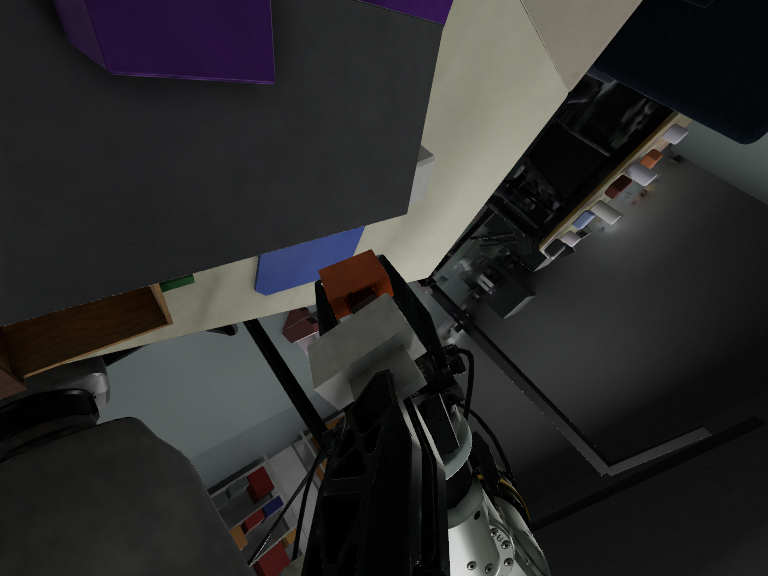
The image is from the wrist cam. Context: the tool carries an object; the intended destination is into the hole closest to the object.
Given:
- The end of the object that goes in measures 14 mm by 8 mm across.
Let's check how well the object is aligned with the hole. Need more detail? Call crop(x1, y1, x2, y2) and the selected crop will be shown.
crop(290, 260, 440, 410)
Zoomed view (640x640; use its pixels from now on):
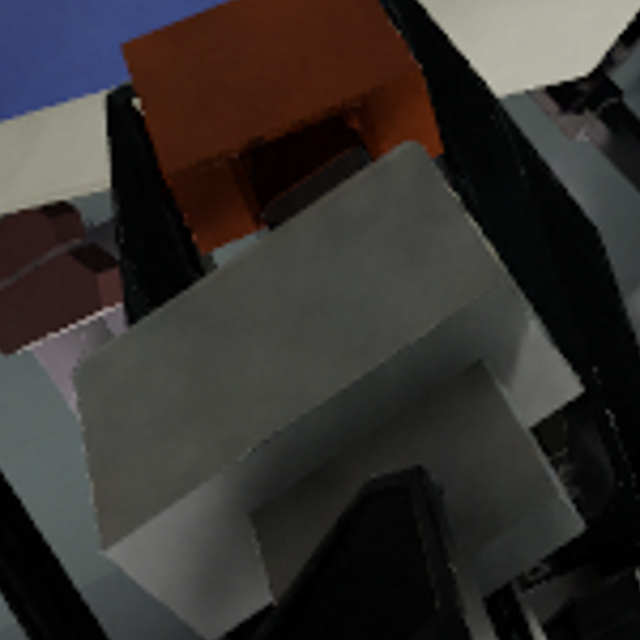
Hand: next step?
Swing the object's back end 7 degrees away from the viewer, pivoting on its leading end. Turn it 14 degrees clockwise, as seen from its back end. Shift the object 2.3 mm toward the viewer. Then push it straight in.
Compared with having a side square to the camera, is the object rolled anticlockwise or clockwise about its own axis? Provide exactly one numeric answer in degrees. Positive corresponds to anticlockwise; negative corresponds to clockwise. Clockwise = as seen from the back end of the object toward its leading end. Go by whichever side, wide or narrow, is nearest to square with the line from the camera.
+10
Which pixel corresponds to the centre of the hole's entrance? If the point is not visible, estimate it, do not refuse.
(310, 163)
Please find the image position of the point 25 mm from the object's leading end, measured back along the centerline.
(382, 313)
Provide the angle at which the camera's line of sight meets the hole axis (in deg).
41
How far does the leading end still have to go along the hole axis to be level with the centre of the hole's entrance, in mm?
2.1 mm
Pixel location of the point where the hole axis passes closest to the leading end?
(315, 174)
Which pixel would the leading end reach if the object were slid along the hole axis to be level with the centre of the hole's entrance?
(315, 177)
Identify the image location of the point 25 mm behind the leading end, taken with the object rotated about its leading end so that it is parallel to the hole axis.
(386, 334)
